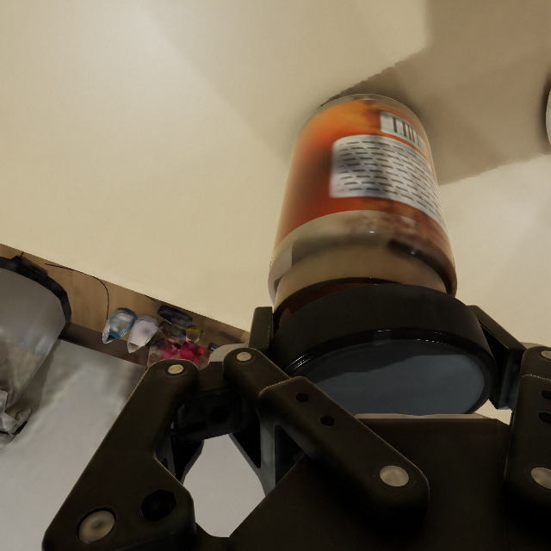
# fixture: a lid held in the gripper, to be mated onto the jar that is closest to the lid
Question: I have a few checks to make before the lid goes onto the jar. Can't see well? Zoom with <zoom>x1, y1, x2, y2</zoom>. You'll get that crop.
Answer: <zoom>210, 110, 550, 450</zoom>
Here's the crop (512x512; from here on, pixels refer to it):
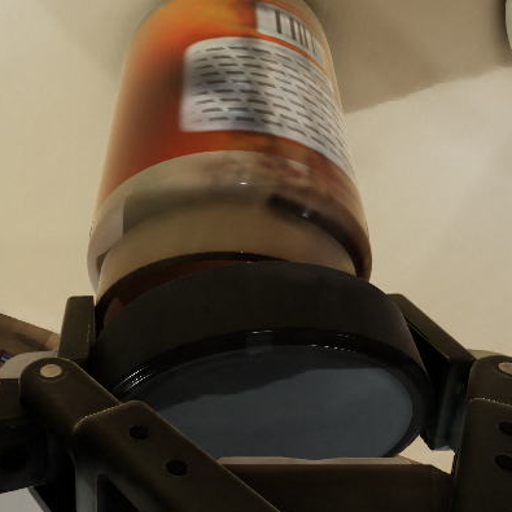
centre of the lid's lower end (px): (243, 367)
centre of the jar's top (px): (223, 339)
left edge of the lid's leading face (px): (90, 380)
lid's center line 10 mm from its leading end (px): (250, 404)
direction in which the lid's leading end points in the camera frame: [0.00, -0.71, 0.71]
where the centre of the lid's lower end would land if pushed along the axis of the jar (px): (242, 339)
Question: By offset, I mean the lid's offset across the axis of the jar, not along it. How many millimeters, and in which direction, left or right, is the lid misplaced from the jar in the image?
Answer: 4.7 mm, right
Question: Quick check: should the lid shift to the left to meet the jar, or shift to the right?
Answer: It should shift to the left.
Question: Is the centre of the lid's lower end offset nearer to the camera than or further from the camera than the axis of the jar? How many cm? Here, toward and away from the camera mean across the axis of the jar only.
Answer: 0.04 cm nearer
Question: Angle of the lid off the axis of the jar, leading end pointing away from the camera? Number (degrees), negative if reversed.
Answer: 2
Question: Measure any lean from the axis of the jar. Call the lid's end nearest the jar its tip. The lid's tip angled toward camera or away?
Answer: away
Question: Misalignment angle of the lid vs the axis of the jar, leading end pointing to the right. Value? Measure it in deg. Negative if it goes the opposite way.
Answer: -8
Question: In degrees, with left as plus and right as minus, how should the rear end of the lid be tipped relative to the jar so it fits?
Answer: +8°
